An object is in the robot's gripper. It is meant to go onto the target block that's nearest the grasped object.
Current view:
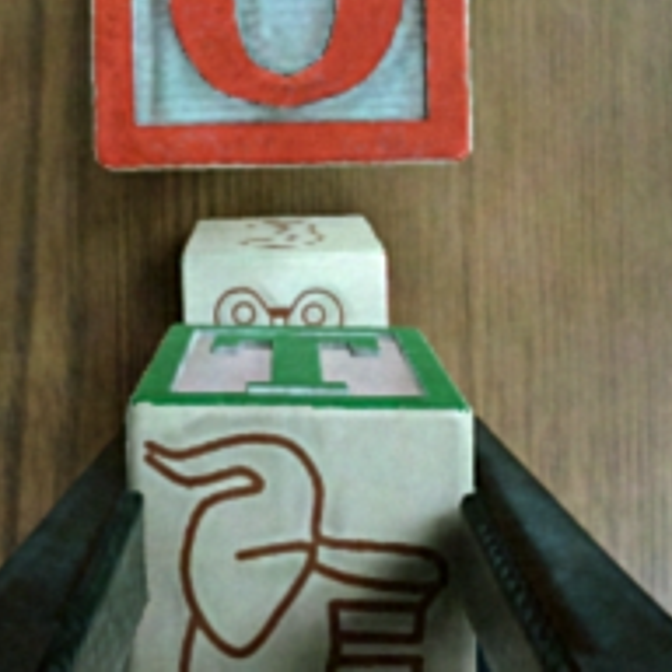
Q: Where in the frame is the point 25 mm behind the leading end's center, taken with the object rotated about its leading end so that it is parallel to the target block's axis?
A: (303, 584)

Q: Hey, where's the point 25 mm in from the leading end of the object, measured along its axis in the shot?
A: (297, 563)

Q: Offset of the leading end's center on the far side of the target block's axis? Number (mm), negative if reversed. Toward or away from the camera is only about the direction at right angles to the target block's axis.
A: +2.8

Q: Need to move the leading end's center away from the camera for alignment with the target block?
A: no

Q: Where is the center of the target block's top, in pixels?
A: (286, 356)

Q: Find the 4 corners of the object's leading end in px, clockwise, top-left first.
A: (170, 321), (420, 326), (423, 594), (167, 586)

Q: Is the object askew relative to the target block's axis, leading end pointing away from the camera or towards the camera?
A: away

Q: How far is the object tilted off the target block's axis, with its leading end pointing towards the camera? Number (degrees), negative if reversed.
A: -4

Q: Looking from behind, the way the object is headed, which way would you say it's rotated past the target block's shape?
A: Clockwise.

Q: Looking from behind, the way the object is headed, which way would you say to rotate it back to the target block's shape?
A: Counterclockwise.

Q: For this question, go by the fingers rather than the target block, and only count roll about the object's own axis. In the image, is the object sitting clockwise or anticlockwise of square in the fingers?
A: clockwise

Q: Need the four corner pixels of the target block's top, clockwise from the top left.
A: (179, 256), (387, 251), (394, 457), (185, 461)

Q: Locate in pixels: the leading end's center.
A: (294, 455)

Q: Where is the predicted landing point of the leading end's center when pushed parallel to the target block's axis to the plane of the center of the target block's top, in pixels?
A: (288, 376)

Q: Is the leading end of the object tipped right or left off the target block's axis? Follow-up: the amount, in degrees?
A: right, 1°

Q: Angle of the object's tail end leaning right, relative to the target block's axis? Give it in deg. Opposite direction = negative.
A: -1

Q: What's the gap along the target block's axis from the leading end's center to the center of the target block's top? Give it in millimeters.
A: 25.5 mm

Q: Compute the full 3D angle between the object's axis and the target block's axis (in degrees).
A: 4°
